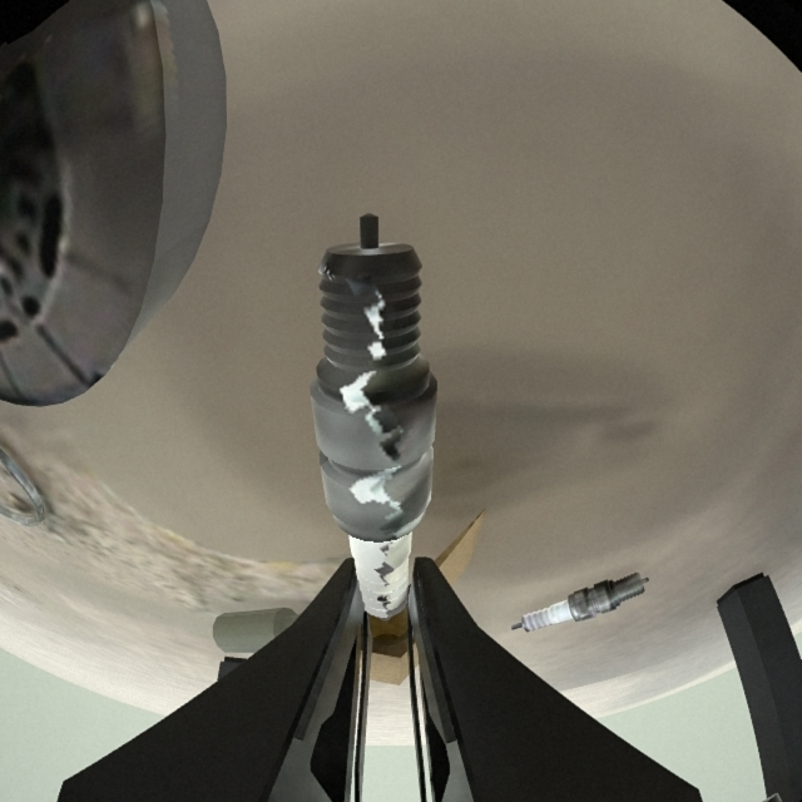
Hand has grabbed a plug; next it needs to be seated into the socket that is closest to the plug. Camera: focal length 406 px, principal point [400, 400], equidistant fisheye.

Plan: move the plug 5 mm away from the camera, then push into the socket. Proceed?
Not yet. Swing the plug's rear end 10 degrees towards the camera, pivoting on its leading end. Then make that move, and push it straight in.
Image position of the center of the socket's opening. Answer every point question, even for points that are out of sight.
[385, 617]
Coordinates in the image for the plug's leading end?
[384, 615]
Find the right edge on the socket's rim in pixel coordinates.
[410, 616]
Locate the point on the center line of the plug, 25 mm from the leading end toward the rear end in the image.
[381, 556]
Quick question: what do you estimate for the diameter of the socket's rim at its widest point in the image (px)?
49
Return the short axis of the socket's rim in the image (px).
44
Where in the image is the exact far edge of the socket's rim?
[384, 595]
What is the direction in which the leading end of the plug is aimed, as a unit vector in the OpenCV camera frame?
[0.00, 0.86, 0.51]
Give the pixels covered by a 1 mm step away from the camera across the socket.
3.2
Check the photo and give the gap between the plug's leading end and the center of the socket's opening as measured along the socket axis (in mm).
15
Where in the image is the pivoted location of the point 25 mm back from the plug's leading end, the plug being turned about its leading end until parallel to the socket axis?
[382, 573]
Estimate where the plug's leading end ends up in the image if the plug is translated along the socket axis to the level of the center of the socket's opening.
[385, 633]
